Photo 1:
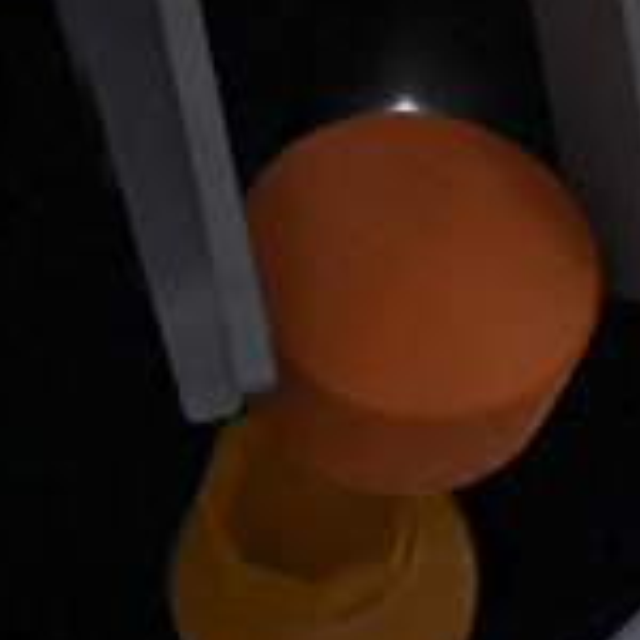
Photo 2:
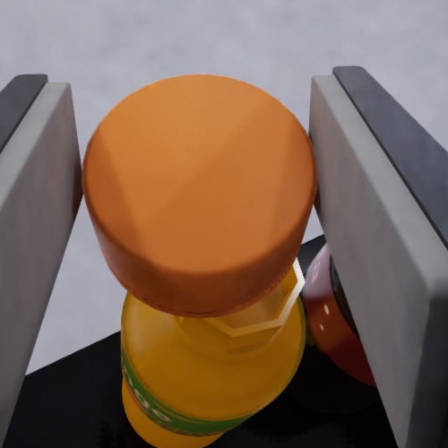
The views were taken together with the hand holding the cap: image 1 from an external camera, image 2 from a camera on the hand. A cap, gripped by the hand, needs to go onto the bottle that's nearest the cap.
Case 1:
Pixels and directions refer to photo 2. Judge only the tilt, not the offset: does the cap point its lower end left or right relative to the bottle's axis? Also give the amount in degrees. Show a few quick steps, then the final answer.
Lower end at [201, 218]
10 mm back along its center line: [201, 189]
If it were straight, that would be at [209, 190]
The difference has a component of 8.0 px left
At about 6.87 px/mm, that's 8.0 / 6.87 = 1.2 mm
Its tail end leans asin(1.2 / 10) = 7° that way, so its lower end points right
Answer: right, 7 degrees
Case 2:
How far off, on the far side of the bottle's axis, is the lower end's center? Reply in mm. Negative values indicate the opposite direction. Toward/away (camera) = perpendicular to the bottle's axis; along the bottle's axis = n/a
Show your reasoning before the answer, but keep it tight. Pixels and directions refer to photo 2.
Photo 2: lower end at [201, 218], bottle at [240, 270]
Photo 1: lower end at [396, 342], bottle at [306, 488]
Let g be the gap along the axis, d the offset away from photo 2's camera, and s the offset to the right in photo 2
s ≈ -10.0 mm
In photo 2 it looks 4.4 mm out along the axis: 0.37 g + 0.92 d + 0.1 s = 4.4
In photo 1 it looks 12.6 mm out along the axis: 0.34 g - 0.9 d + 0.27 s = 12.6
Solving: g = 29.3 mm, d = -5.9 mm
Answer: -5.9
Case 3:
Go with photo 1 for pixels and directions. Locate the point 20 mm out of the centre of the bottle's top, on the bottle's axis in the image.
[294, 423]
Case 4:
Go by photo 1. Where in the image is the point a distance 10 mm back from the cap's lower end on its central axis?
[410, 293]
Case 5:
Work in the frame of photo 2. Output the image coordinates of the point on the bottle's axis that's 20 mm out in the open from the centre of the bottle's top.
[259, 233]
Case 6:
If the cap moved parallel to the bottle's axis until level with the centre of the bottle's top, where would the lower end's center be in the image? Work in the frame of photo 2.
[185, 277]
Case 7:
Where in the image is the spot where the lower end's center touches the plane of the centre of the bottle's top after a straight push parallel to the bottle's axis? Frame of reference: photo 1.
[393, 451]
